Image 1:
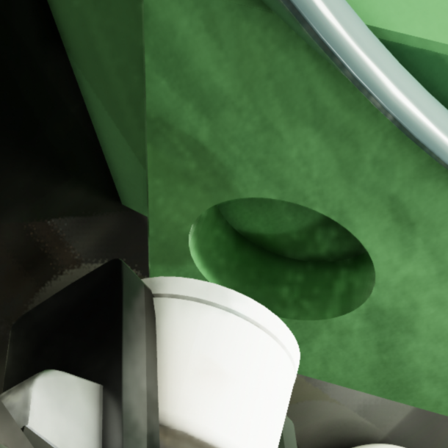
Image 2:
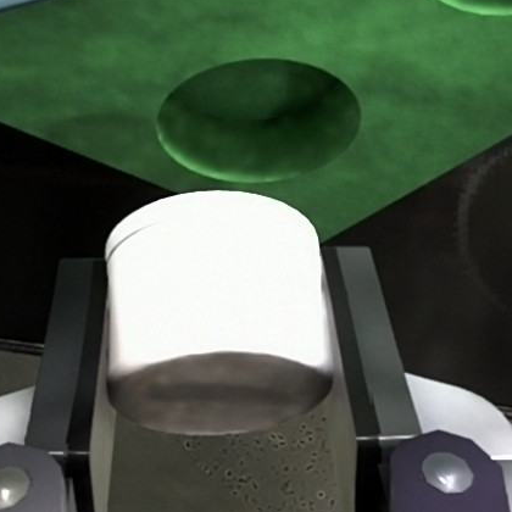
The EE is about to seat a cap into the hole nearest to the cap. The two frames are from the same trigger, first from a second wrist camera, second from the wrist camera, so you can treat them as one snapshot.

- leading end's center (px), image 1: (202, 336)
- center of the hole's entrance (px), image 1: (280, 263)
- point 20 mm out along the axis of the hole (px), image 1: (248, 362)
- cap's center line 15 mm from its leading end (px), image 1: (173, 421)
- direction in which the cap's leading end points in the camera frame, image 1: [0.26, -0.80, 0.54]
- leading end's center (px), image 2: (212, 249)
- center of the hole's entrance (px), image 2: (259, 126)
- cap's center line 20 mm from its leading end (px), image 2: (219, 379)
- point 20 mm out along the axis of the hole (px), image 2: (268, 235)
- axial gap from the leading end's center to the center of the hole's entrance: 20.1 mm
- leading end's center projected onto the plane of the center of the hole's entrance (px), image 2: (207, 139)
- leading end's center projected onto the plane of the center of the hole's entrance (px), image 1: (238, 236)
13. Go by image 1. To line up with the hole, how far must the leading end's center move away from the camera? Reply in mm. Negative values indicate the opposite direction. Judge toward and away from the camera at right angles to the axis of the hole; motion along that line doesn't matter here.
3.6
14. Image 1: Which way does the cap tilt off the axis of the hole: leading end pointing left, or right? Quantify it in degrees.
left, 1°
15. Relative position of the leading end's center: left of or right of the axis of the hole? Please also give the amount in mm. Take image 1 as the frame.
left, 8.1 mm
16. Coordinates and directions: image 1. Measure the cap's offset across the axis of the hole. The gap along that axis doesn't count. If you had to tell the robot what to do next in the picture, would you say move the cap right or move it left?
I'd say move it right.
